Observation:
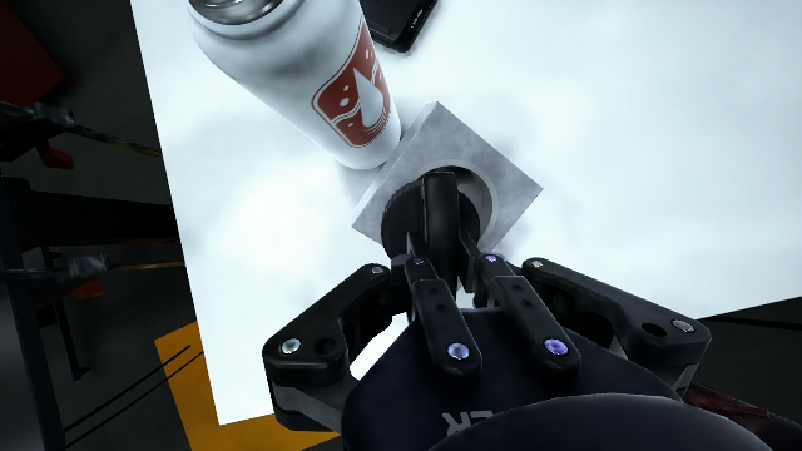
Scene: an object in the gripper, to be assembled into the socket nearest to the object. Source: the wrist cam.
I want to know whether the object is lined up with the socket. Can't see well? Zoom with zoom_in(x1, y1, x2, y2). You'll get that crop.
zoom_in(330, 140, 550, 360)
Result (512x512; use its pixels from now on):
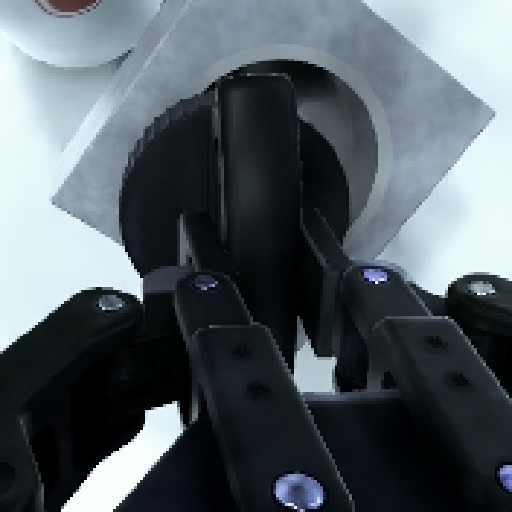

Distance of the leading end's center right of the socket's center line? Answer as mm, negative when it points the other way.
-17

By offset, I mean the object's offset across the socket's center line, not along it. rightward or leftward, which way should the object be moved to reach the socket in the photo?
rightward

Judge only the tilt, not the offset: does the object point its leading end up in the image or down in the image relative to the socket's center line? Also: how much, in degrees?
0°

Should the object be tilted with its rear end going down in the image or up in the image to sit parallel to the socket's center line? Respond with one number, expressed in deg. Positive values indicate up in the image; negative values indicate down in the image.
0

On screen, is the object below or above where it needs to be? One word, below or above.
below

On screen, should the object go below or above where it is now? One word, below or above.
above

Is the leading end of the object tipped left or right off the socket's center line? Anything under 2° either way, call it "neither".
right

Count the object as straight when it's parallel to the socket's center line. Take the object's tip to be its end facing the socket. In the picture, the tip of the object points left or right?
right

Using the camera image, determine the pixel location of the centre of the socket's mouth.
x=273, y=169

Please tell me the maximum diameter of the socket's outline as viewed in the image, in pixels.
221 px

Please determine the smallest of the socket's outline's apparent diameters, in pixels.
200 px

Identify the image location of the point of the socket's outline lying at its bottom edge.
x=267, y=269

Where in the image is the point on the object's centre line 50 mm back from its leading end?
x=251, y=258

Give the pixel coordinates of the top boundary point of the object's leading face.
x=229, y=87

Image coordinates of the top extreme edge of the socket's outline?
x=279, y=59

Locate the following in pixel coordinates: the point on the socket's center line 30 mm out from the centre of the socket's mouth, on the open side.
x=301, y=201

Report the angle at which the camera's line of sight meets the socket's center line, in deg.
24°

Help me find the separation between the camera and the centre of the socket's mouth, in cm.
22.4 cm

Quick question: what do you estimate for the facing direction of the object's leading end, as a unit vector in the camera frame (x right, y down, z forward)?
[-0.05, -0.35, 0.94]

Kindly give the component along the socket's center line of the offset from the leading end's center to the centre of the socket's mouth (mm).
4 mm

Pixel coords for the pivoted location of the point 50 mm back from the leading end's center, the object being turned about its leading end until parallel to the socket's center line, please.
x=265, y=256

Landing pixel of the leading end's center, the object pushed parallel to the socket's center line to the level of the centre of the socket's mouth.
x=223, y=187

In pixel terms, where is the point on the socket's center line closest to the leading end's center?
x=276, y=173
